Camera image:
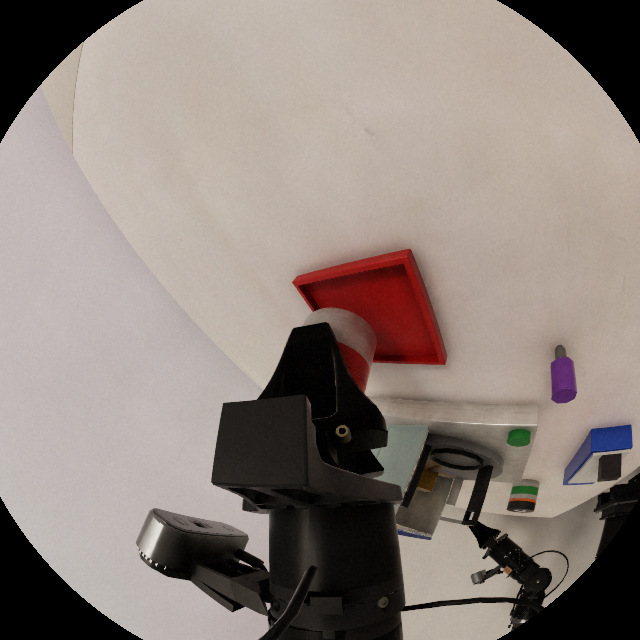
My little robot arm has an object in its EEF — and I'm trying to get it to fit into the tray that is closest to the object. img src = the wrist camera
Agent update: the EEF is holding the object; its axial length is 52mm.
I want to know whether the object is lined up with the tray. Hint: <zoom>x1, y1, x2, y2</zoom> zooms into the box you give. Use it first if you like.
<zoom>250, 130, 520, 400</zoom>
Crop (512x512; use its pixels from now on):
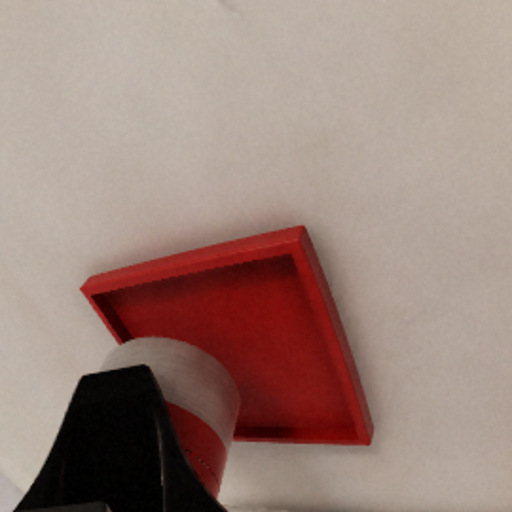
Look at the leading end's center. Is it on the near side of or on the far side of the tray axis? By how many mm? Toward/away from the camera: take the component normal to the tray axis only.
8.0 mm to the far side
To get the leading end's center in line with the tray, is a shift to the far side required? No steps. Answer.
no
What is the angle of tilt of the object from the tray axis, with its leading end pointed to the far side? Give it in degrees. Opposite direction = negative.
5
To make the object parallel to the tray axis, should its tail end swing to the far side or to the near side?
far side
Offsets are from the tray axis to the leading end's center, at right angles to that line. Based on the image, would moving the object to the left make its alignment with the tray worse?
Yes
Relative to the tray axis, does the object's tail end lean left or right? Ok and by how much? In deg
9 degrees right
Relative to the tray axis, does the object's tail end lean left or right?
right
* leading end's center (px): (170, 386)
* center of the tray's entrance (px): (226, 367)
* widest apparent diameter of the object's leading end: 139 px
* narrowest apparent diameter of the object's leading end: 87 px
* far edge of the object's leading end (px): (154, 422)
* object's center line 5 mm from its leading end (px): (166, 397)
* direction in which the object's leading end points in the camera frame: [0.31, -0.70, 0.64]
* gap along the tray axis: 13.9 mm
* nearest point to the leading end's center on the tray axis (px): (212, 395)
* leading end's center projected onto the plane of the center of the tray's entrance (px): (186, 360)
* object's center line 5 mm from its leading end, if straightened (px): (164, 396)
